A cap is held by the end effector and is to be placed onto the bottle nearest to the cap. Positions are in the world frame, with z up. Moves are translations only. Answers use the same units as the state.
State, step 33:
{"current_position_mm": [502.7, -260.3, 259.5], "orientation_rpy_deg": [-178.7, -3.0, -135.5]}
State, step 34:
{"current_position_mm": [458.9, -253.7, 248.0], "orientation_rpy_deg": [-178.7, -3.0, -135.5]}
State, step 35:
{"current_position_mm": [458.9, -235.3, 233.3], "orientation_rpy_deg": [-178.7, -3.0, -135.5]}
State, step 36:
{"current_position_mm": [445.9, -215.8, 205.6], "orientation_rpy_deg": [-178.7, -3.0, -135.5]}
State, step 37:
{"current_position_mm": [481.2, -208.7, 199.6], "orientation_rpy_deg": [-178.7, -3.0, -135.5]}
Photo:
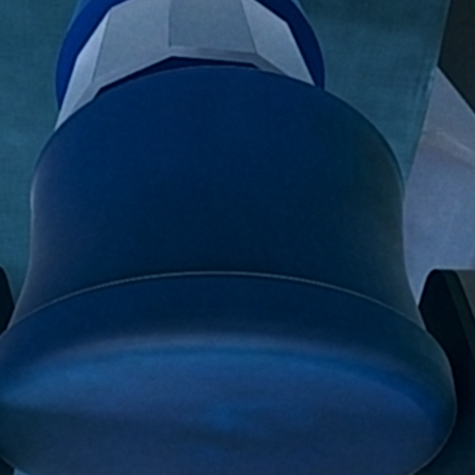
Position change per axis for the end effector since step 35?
[22.3, 26.6, -33.7]
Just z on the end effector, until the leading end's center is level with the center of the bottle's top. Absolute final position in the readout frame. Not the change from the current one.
[481.2, -208.7, 192.8]
